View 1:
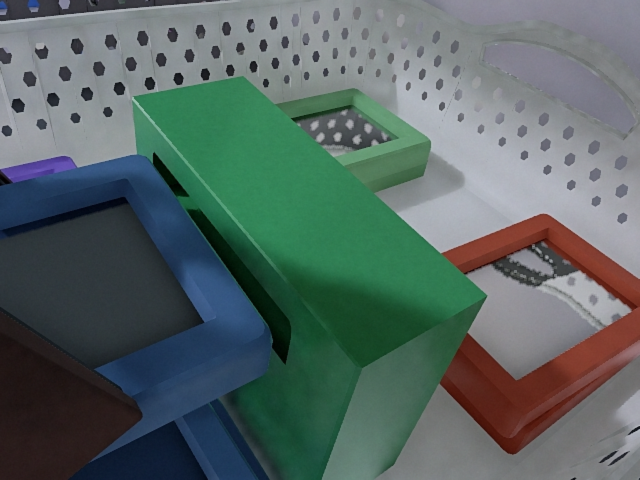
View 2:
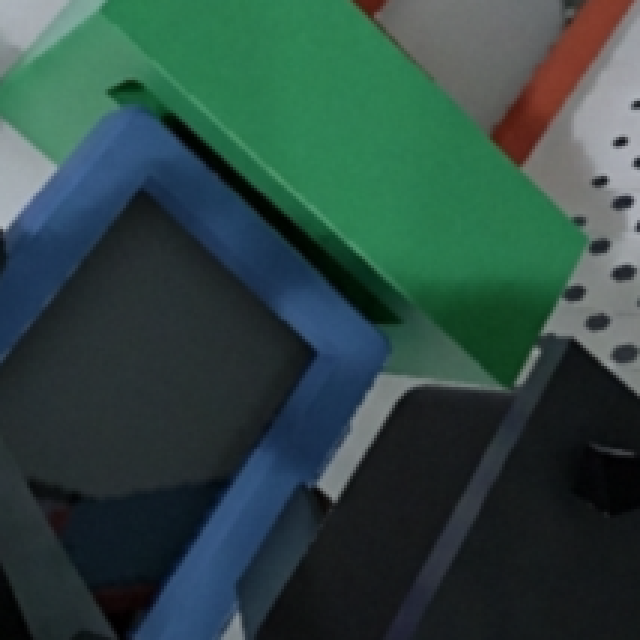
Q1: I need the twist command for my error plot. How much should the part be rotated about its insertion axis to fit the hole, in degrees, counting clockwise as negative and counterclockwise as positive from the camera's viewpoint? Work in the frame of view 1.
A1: 2°
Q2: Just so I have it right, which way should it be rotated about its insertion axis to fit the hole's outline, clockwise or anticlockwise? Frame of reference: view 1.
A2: Anticlockwise
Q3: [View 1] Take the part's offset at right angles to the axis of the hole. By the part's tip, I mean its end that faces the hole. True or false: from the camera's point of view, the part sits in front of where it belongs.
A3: True
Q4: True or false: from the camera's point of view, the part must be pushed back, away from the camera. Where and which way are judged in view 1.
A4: True
